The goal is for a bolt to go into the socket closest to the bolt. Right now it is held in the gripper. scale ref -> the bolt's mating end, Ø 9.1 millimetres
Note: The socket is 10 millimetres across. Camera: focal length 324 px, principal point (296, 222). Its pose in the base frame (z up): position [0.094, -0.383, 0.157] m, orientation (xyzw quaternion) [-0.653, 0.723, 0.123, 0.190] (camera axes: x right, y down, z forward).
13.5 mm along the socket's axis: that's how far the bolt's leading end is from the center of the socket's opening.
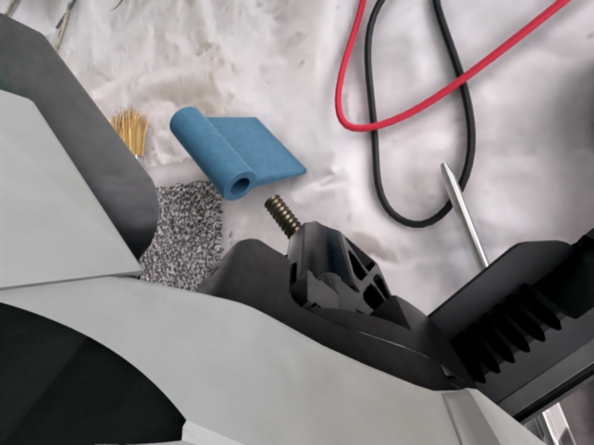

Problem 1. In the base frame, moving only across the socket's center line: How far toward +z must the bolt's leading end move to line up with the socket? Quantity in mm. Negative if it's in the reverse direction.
7

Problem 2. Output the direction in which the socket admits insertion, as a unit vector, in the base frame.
[0.78, 0.62, 0.00]

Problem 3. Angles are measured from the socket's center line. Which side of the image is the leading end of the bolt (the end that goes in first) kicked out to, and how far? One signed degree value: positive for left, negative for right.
-4°

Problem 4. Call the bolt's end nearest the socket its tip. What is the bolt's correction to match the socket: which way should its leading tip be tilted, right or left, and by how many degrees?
Left, 4 degrees

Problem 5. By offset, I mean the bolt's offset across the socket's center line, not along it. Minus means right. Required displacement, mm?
7 mm

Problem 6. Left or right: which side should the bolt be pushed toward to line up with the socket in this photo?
left

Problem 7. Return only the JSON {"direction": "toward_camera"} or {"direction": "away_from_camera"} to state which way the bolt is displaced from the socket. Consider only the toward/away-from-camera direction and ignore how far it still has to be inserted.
{"direction": "away_from_camera"}

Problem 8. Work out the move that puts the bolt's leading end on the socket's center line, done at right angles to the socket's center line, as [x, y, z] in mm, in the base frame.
[-2.9, 3.6, 6.8]

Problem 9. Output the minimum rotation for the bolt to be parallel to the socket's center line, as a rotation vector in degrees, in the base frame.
[3, -4, 2]
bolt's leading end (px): (272, 201)
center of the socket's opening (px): (240, 186)
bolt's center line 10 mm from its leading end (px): (284, 217)
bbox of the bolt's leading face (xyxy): [264, 194, 280, 208]
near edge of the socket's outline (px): (235, 181)
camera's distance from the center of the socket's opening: 14.6 cm
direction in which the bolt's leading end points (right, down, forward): [-0.55, -0.72, 0.43]
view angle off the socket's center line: 58°
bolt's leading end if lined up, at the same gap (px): (257, 207)
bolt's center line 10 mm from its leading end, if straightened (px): (286, 217)
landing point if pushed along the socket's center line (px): (255, 181)
